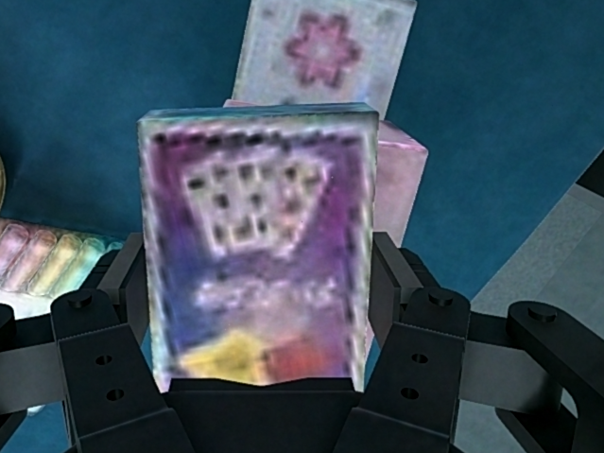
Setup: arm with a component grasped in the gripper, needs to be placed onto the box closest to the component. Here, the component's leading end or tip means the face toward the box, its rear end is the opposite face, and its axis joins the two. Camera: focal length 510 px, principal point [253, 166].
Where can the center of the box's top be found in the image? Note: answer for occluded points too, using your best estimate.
[282, 279]
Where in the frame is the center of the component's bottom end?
[257, 255]
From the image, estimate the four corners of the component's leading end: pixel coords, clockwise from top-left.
[148, 103], [366, 102], [351, 386], [164, 387]
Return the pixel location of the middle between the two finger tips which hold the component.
[258, 264]
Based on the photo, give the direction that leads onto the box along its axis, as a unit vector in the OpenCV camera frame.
[0.02, -0.26, 0.96]
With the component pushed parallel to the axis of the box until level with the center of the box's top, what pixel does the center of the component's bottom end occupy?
[257, 251]
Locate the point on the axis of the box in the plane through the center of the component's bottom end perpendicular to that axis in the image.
[283, 284]
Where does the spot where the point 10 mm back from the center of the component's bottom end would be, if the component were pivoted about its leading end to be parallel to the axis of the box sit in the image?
[257, 270]
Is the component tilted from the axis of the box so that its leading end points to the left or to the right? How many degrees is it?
0.9° left
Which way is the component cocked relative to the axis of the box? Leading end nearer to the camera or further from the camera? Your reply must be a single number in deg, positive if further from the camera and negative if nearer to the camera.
0.7
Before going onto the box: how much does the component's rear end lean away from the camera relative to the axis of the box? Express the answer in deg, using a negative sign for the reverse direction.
-0.7
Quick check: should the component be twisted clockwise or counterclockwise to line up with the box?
clockwise
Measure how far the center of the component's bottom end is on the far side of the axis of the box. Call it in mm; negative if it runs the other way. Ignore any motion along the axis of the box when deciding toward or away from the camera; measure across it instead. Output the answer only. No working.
-10.0
